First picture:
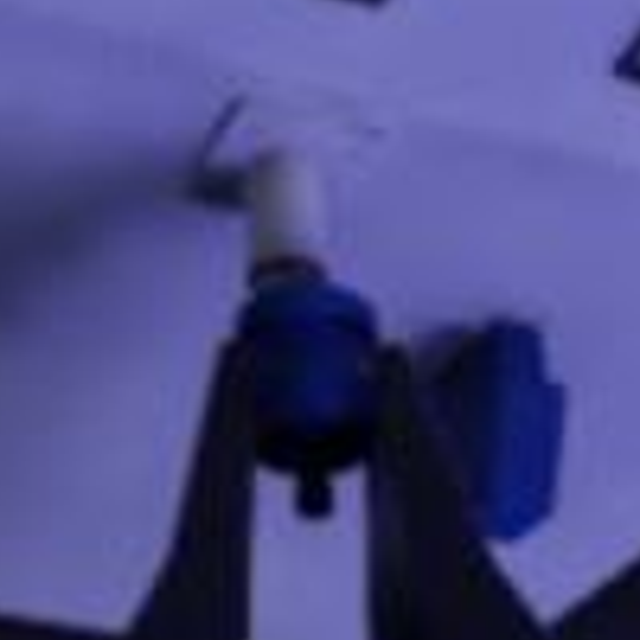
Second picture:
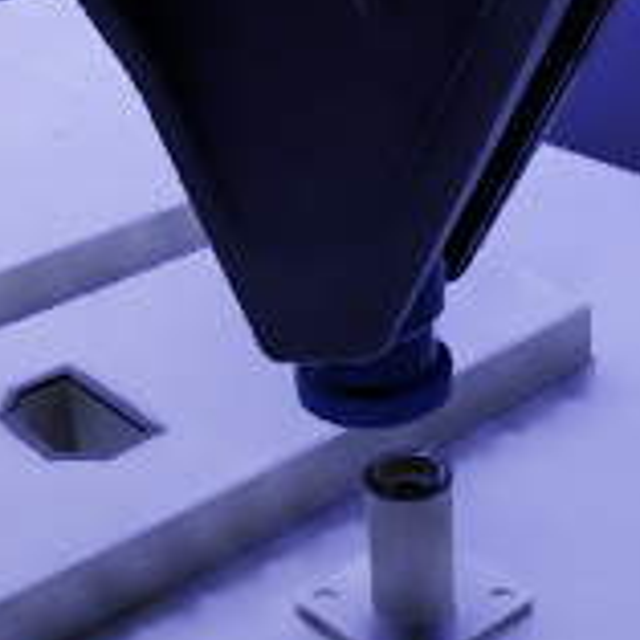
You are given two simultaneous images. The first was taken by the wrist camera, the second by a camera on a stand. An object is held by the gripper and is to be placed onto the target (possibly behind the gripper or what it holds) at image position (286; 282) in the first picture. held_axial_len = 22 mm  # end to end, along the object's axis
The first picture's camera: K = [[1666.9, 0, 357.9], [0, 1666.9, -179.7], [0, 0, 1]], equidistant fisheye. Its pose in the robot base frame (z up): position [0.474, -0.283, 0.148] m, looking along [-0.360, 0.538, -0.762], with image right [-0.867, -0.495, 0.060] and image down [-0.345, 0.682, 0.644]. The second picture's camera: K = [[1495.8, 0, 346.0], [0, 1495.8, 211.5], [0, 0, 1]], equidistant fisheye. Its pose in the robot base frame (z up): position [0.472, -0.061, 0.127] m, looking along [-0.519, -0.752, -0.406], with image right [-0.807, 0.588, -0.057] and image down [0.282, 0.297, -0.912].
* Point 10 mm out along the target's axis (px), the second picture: (403,380)
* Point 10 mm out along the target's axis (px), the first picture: (289,362)
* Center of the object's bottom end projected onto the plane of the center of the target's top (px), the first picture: (302,261)
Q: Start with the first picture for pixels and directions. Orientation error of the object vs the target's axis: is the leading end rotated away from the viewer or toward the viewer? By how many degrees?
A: 0°
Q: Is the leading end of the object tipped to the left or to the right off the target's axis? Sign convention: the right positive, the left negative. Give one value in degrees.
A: +1
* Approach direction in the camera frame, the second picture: [0.06, 0.91, 0.41]
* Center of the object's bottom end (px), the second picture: (375,390)
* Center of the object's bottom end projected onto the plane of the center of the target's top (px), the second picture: (379,454)
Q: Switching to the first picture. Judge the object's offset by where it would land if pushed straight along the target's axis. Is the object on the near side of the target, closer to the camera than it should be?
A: Yes
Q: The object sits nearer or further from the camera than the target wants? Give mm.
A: Nearer, 3.7 mm.
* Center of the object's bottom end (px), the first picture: (305,319)
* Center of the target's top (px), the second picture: (407,471)
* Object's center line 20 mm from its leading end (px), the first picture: (311,494)
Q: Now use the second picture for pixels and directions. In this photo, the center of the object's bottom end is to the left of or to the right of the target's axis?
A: Left
